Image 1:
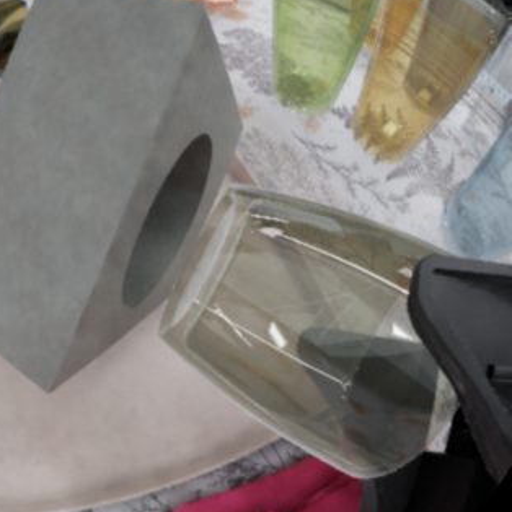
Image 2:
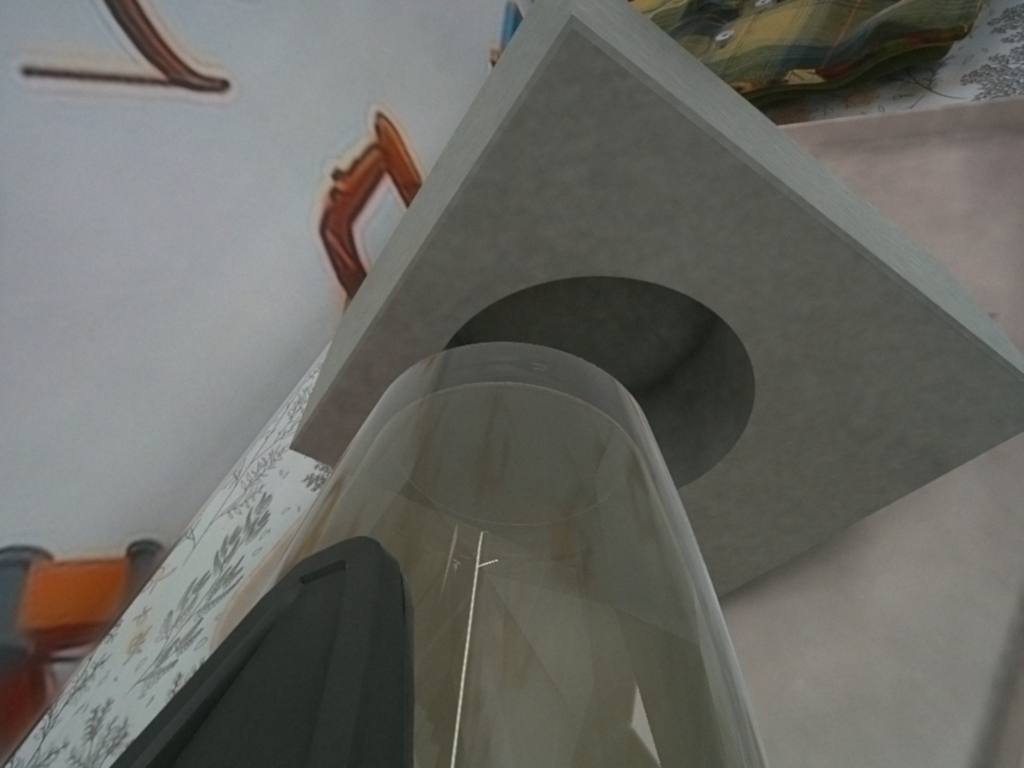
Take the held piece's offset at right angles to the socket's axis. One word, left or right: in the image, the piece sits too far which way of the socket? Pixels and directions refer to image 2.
left
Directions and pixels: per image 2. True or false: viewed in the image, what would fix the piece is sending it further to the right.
True
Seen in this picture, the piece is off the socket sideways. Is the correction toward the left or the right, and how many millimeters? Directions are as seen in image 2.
Toward the right, 16 mm
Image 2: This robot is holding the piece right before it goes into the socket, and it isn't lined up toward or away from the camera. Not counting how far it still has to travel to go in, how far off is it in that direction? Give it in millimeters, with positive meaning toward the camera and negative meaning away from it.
+6 mm
